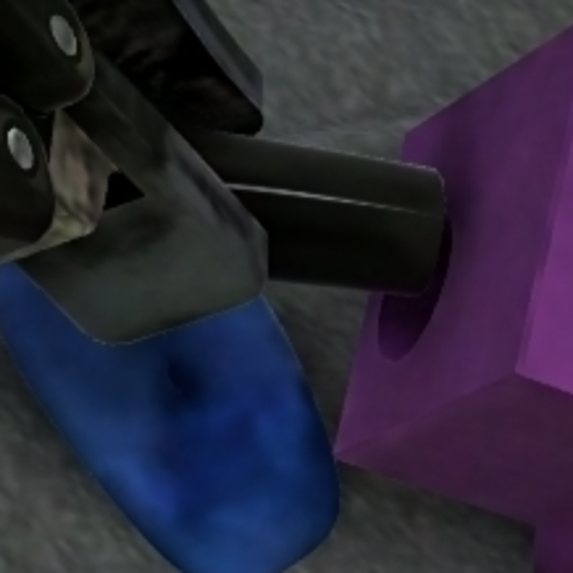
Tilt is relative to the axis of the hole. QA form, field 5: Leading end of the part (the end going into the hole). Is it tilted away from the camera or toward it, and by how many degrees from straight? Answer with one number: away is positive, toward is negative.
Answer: -5°
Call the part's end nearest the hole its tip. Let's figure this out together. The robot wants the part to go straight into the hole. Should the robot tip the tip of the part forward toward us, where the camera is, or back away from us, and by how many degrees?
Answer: Back away from us, 5 degrees.
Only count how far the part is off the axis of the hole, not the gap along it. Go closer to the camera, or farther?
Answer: Farther.
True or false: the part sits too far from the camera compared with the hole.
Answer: False
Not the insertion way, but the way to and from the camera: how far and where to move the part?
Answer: 2.5 mm farther from the camera
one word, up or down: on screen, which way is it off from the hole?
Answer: up
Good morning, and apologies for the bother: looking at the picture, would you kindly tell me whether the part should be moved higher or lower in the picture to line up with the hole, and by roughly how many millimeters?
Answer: Lower, by 6.0 mm
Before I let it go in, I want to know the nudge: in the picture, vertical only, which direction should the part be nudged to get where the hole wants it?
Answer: Down
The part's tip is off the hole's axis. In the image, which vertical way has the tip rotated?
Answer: Up
